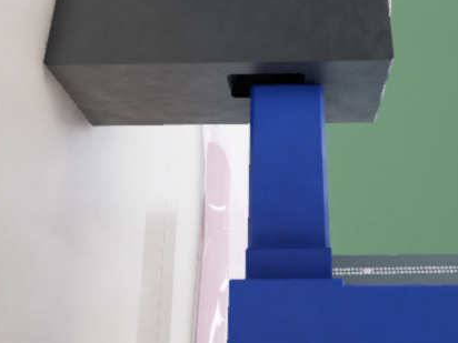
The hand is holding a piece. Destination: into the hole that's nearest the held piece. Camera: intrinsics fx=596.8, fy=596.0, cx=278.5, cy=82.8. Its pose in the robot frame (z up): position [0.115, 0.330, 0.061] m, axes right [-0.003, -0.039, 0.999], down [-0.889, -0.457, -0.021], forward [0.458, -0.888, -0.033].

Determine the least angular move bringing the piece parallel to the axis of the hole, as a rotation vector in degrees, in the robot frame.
[0, 0, 0]
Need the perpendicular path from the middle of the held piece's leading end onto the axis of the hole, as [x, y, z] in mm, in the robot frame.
[0.0, 1.9, -5.1]
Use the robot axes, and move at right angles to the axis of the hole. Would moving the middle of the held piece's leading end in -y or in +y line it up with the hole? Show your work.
Move right ≈ -5.2 mm, along [0.00, -0.04, 1.00]
Move away from the camera ≈ -1.6 mm, along [0.00, -1.00, -0.04]
y: -5.2 × -0.04 + -1.6 × -1.0 = 1.8 mm
Answer: +y
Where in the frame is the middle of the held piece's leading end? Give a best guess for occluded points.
(287, 92)
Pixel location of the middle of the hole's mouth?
(266, 85)
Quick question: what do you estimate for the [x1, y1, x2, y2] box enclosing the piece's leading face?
[250, 81, 323, 103]
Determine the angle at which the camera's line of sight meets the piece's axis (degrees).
64 degrees
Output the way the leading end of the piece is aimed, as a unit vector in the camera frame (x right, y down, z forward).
[0.00, -0.89, 0.46]
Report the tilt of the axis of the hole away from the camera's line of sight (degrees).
63 degrees
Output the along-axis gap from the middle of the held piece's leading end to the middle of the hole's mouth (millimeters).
1.2 mm
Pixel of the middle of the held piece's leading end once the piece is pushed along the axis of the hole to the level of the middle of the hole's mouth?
(287, 88)
